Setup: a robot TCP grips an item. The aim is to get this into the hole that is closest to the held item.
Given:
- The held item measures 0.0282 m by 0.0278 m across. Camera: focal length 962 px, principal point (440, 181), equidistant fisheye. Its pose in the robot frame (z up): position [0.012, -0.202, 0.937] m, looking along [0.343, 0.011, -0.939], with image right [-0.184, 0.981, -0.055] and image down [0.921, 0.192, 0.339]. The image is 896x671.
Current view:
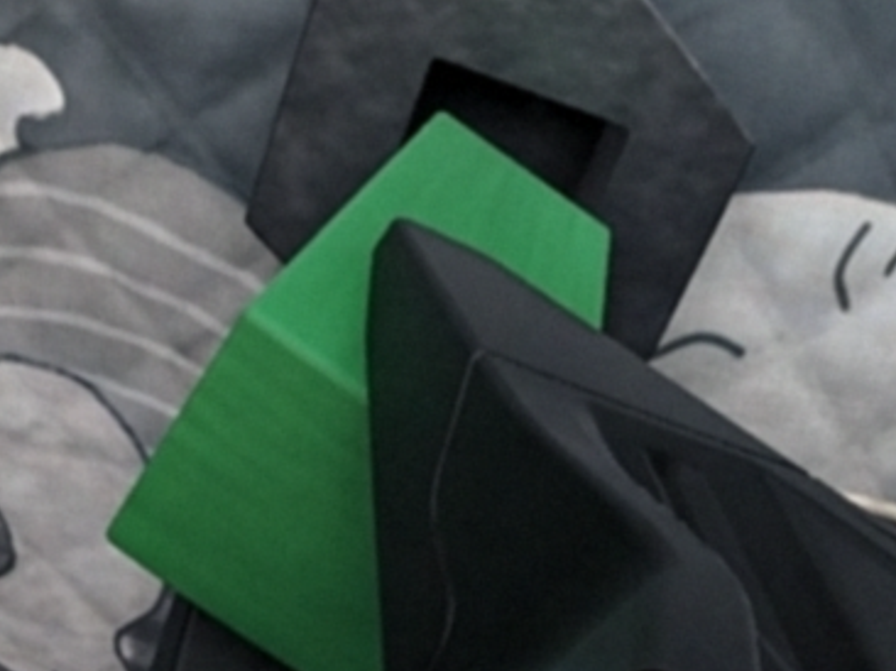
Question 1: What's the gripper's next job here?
Tilt the item's rear end 8° right and 4° away from the camera, pivoting on its leading end. Roll it 14° counterclockwise, as seen from its rear end. Move the item 3.4 mm right and 6.2 mm towards the camera. Then slide it straight in.

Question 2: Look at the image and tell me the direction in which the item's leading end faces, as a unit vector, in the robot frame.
[0.04, 0.15, -0.99]

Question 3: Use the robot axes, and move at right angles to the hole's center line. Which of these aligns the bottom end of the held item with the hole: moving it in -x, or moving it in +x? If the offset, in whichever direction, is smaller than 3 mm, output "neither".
-x

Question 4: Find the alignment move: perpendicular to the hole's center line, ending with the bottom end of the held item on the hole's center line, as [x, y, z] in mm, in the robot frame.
[-6.7, 2.3, 0.0]

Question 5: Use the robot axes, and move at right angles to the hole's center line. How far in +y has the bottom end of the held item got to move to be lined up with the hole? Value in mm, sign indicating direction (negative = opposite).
+2.3

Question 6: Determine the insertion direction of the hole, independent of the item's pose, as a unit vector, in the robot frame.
[0.00, 0.00, -1.00]
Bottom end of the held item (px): (469, 247)
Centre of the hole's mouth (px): (496, 185)
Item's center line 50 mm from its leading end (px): (376, 430)
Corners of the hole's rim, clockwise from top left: (432, 55), (632, 128), (554, 304), (366, 239)
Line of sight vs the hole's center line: 20°
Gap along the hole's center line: 8.2 mm
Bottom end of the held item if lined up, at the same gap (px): (496, 206)
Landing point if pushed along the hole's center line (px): (471, 224)
